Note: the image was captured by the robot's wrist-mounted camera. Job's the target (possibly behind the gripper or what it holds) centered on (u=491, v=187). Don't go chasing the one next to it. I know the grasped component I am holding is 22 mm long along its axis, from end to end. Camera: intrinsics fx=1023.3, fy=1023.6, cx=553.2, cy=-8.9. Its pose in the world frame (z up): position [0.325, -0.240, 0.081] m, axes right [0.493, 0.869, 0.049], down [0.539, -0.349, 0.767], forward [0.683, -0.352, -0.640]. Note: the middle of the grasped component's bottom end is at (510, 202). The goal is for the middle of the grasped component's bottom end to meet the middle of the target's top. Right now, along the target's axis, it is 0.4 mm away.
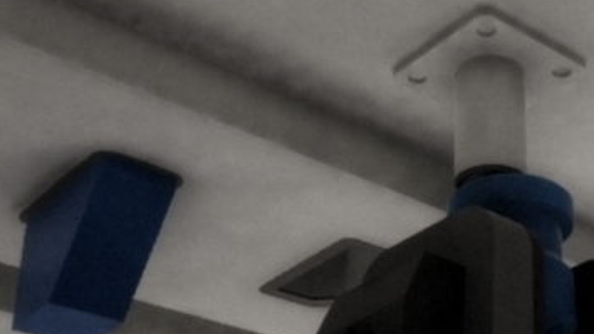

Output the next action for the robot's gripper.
Move the grasped component 0.0022 m left and 0.0028 m towards the camera. Then slide it straight on.

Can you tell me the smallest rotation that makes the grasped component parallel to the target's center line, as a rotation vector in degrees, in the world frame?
[0, 0, 0]

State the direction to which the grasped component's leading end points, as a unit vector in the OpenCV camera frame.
[-0.04, -0.77, 0.64]

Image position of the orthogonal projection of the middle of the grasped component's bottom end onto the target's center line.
(491, 190)

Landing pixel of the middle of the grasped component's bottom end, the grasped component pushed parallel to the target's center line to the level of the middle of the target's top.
(510, 199)

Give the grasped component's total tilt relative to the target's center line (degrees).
0.5°
